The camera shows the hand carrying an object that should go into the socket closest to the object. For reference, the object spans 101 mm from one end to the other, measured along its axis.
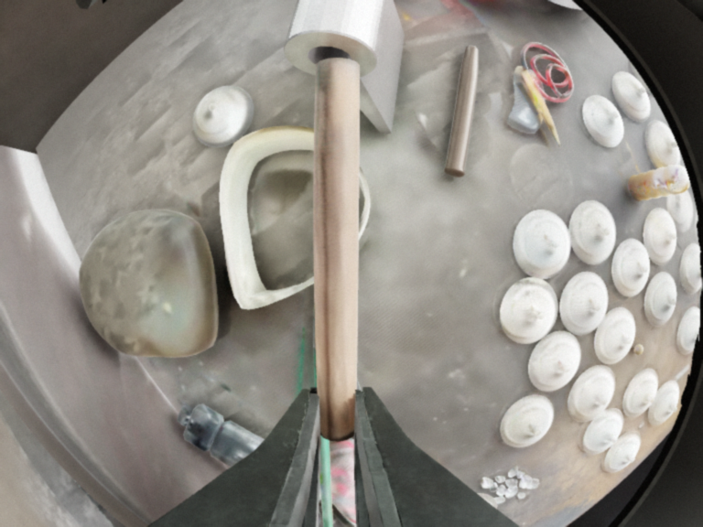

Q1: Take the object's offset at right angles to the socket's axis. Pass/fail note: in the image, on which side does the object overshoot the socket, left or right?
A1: Right

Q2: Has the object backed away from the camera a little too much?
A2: No

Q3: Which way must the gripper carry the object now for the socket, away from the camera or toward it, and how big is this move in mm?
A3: Away from the camera, 3 mm.

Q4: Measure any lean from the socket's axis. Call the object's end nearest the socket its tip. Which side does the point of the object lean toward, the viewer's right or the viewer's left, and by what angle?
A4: The viewer's left, 9°

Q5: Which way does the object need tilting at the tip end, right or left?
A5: Right

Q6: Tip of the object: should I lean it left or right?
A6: Right.

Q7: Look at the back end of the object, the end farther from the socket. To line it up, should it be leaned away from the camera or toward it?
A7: Toward it

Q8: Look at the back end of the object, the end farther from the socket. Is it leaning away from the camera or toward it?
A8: Away
